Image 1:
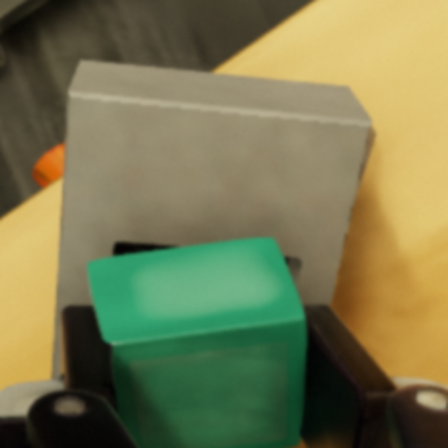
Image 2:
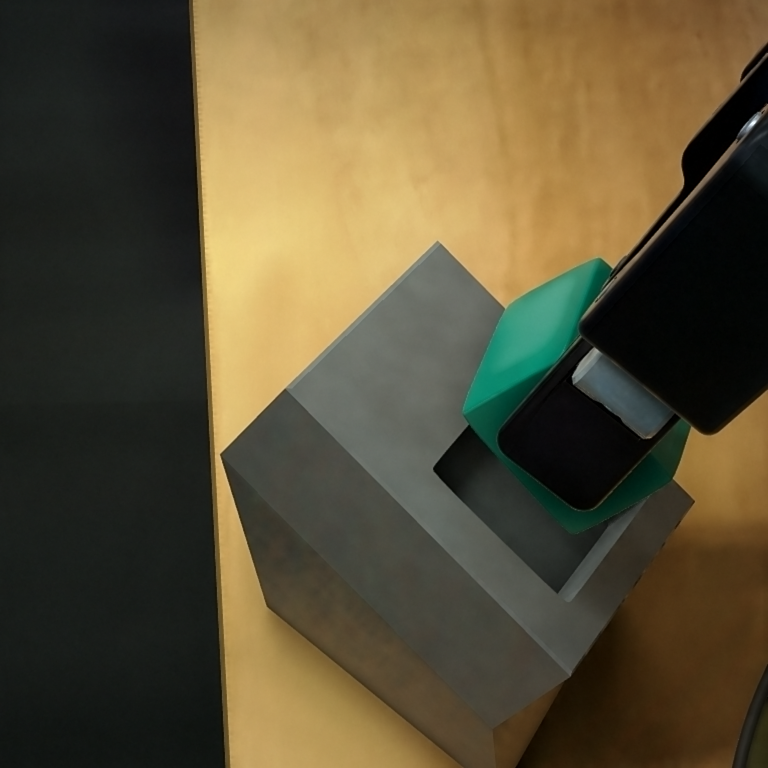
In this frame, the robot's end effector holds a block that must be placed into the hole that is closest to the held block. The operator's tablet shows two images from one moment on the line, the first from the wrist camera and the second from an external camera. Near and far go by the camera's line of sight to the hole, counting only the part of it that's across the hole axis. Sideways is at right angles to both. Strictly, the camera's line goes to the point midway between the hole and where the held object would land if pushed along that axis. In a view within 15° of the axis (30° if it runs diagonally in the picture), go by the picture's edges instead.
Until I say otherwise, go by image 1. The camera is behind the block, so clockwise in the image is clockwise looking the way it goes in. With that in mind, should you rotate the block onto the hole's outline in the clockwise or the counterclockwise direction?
Rotate it in the clockwise direction.
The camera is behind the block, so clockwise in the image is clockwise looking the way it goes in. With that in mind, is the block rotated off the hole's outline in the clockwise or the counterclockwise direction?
It's rotated off in the counterclockwise direction.
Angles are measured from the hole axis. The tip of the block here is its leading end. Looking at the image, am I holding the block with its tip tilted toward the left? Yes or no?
Yes
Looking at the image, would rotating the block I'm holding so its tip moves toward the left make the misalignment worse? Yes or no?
Yes
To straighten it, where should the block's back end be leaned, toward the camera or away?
It should be leaned toward the camera.
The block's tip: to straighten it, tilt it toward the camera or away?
Away, by 13°.
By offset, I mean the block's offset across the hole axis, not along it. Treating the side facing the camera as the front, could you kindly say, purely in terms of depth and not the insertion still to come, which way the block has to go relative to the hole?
Toward the back
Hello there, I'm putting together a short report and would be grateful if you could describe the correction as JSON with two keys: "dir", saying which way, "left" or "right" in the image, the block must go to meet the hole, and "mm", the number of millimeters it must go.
{"dir": "right", "mm": 2}
